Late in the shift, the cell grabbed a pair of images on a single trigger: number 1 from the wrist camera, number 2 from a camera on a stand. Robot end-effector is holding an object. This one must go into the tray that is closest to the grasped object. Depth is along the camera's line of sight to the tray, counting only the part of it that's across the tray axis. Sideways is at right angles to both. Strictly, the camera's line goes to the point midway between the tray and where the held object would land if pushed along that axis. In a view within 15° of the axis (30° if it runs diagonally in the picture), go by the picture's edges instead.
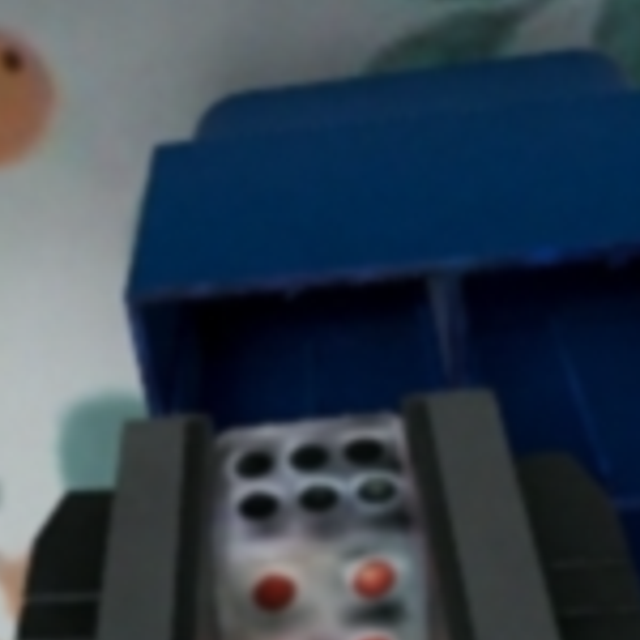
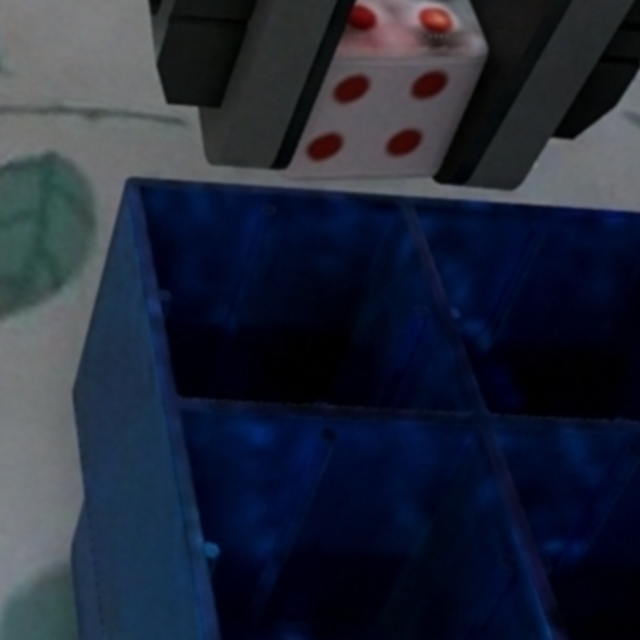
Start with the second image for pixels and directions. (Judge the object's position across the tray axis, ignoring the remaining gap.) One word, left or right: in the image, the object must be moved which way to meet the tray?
right
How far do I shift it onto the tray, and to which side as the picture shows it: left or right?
1.3 mm to the right
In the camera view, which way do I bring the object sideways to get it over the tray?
To the right
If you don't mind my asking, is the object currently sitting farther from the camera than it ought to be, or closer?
farther
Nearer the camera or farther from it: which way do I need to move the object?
Nearer the camera.
